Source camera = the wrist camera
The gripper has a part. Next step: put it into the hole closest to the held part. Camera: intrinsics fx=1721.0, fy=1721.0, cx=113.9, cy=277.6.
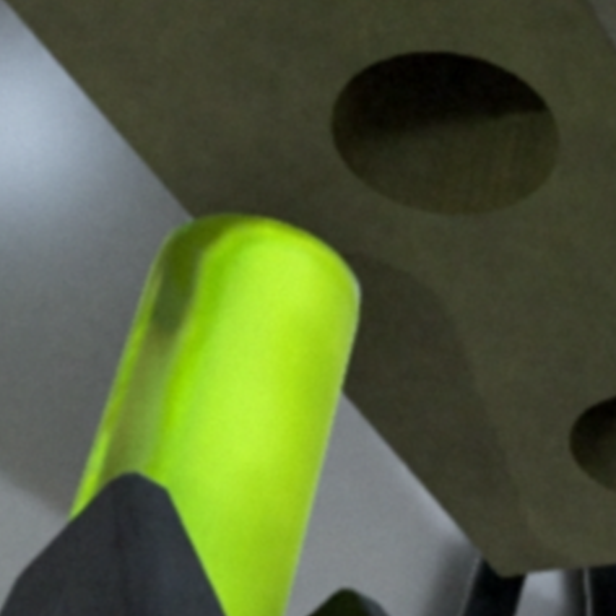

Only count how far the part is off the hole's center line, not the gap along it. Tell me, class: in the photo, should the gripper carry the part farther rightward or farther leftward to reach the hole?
It should carry it farther rightward.
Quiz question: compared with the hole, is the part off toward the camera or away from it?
Away from it
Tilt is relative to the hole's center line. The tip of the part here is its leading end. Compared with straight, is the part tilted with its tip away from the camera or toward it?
It's tilted with its tip toward the camera.
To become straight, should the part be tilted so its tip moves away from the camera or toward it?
It should be tilted so its tip moves away from the camera.
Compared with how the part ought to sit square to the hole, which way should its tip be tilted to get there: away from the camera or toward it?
Away from the camera
